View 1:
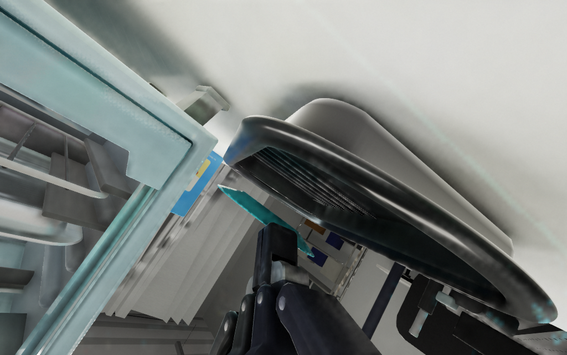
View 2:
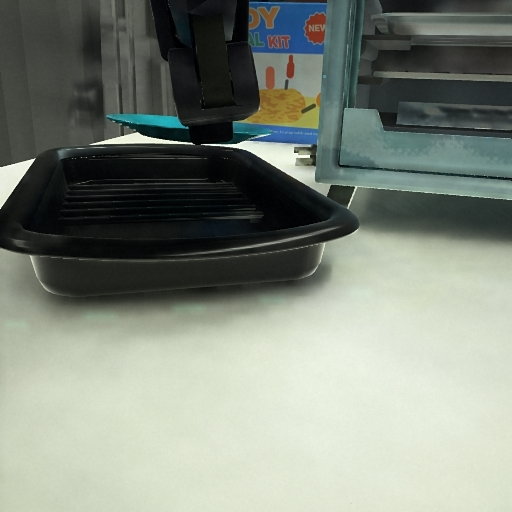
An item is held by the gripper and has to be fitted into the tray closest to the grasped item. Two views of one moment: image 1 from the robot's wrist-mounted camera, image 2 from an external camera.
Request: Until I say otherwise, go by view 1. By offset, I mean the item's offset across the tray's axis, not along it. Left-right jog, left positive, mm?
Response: -23 mm
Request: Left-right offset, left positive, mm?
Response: 23 mm
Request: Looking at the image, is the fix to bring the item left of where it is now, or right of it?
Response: The fix is to bring it right.
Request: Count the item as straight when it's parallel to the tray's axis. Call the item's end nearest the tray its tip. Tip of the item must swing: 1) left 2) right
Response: 1
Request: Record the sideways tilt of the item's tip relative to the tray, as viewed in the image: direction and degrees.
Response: Right, 5°
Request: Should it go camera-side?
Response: Yes.
